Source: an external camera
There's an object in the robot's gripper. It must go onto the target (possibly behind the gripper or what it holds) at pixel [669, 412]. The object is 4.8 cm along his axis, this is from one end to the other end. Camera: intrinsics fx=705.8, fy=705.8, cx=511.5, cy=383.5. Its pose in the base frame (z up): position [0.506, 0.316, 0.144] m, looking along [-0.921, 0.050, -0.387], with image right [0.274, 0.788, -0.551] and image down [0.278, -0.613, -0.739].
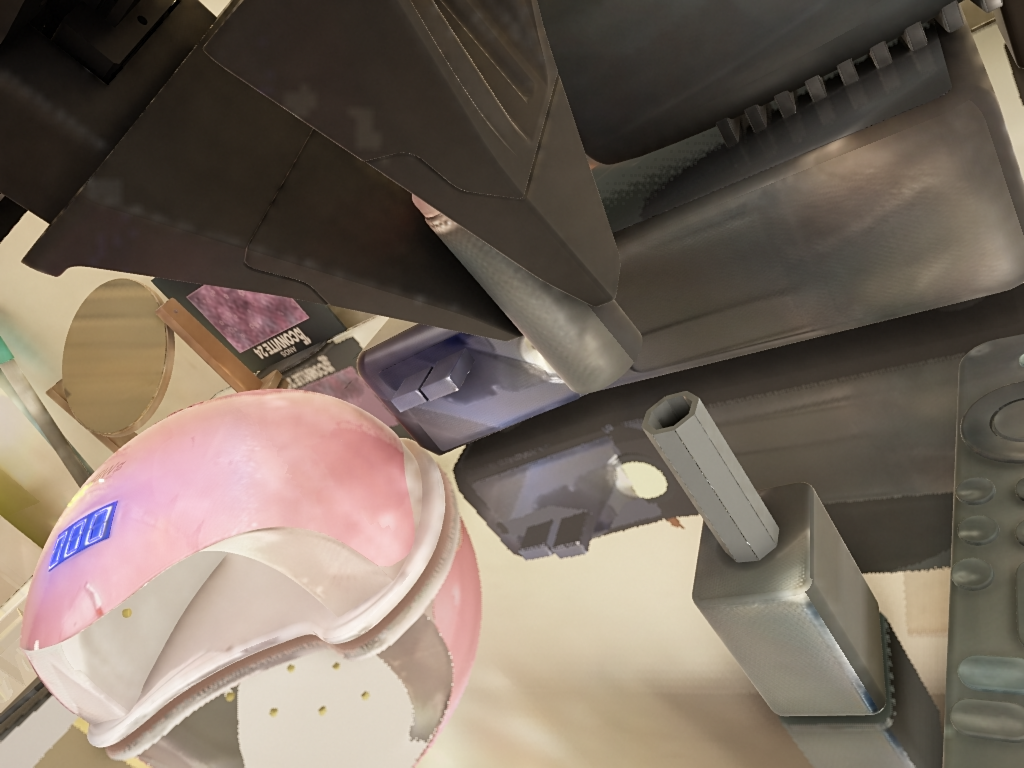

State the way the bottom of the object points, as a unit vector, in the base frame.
[-0.08, 0.10, -0.99]
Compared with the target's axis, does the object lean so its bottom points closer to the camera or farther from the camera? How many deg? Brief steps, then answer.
If it were straight, the object would be seen about 65° from end-on
It's seen about 59° from end-on
Its upper end leans 65 - 59 = 6° closer to the camera, so its bottom points farther from the camera
Final answer: farther, 6°
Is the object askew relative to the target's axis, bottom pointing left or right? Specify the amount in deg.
right, 5°
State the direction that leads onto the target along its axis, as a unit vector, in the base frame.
[0.00, 0.00, -1.00]
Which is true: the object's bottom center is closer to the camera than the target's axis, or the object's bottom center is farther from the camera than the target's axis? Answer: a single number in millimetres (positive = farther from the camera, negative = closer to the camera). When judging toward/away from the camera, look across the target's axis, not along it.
-0.8
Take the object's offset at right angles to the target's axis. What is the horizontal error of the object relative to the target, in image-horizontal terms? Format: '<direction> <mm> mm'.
left 5.1 mm
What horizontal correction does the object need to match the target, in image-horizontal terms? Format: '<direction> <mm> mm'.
right 5.1 mm
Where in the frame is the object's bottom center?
[603, 359]
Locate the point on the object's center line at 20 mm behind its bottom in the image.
[542, 285]
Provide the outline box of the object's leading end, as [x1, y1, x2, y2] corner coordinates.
[567, 327, 642, 393]
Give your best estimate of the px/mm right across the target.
5.0
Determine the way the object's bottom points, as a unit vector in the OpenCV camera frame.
[0.61, 0.65, 0.46]
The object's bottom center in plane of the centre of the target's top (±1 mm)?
no
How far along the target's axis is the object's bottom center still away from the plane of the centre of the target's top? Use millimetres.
18.4 mm
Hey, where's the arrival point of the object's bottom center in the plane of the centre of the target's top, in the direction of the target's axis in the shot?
[649, 427]
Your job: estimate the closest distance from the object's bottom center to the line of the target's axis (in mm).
5.2 mm
